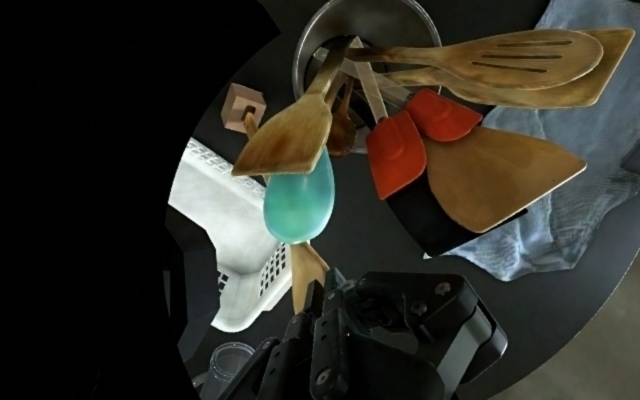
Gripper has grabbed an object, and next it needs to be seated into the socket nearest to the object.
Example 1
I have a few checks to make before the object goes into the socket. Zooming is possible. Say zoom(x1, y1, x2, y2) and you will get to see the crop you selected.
zoom(190, 50, 290, 150)
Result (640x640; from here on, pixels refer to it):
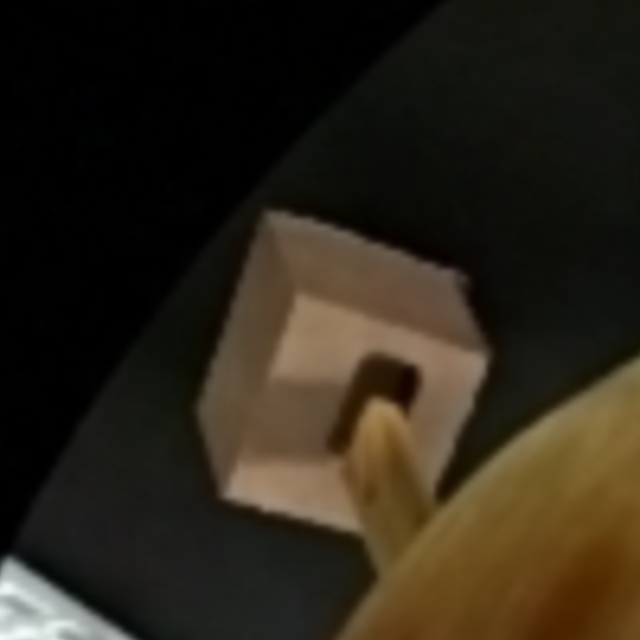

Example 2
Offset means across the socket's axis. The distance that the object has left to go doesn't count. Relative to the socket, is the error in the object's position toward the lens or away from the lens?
Away from the lens

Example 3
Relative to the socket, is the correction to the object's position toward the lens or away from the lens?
Toward the lens

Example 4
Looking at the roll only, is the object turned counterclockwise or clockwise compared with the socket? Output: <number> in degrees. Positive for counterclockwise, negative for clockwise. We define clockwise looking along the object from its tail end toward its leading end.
1

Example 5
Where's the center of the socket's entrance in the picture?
(374, 411)

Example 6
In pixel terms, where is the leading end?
(368, 438)

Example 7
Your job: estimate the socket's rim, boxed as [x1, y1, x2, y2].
[328, 354, 420, 466]

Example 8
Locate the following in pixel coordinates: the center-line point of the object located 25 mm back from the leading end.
(394, 508)

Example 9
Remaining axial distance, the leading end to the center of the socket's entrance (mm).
4.2 mm

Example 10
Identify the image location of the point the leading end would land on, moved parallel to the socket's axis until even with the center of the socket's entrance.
(363, 427)
